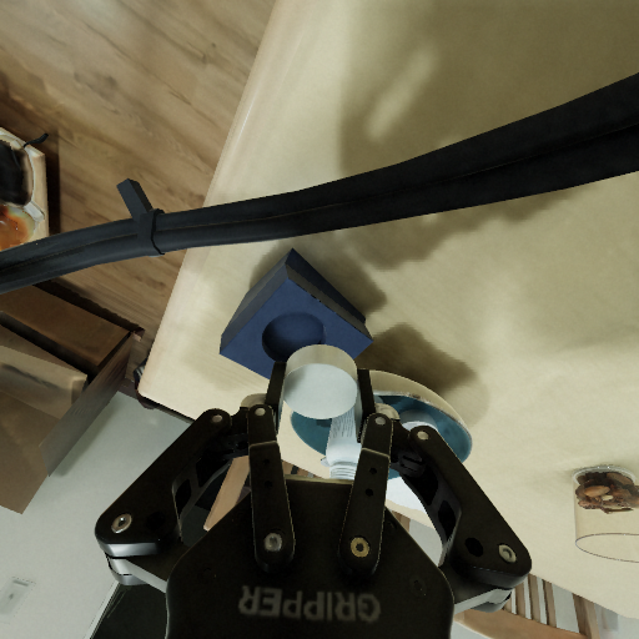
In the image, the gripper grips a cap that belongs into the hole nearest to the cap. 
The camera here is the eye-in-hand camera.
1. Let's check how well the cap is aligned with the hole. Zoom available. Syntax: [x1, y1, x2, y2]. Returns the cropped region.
[210, 280, 390, 460]
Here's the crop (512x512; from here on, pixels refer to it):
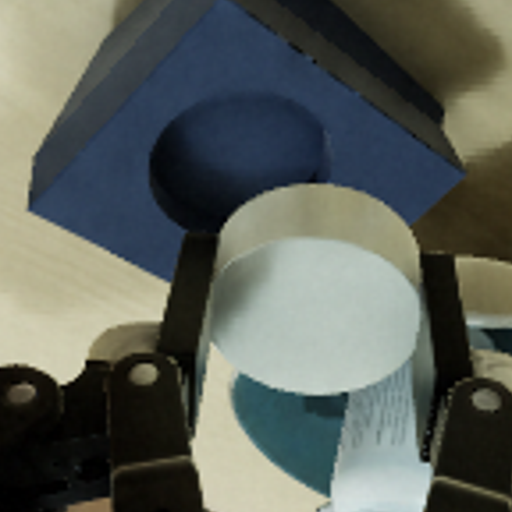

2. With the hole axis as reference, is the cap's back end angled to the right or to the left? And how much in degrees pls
13 degrees left

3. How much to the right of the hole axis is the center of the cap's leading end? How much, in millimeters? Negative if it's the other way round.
11.4

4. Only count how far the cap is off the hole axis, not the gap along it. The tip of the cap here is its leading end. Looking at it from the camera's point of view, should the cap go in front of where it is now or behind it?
front

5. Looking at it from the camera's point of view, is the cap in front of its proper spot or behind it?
behind

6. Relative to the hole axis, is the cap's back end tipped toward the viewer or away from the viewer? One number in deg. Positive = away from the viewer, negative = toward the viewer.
-3
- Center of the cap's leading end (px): (316, 264)
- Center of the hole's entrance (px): (242, 169)
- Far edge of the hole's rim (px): (259, 237)
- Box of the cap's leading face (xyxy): [213, 183, 419, 337]
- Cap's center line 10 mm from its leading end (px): (314, 298)
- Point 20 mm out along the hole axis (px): (252, 221)
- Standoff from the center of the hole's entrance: 35.7 mm
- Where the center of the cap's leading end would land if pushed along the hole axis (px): (289, 167)
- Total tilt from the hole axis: 13 degrees
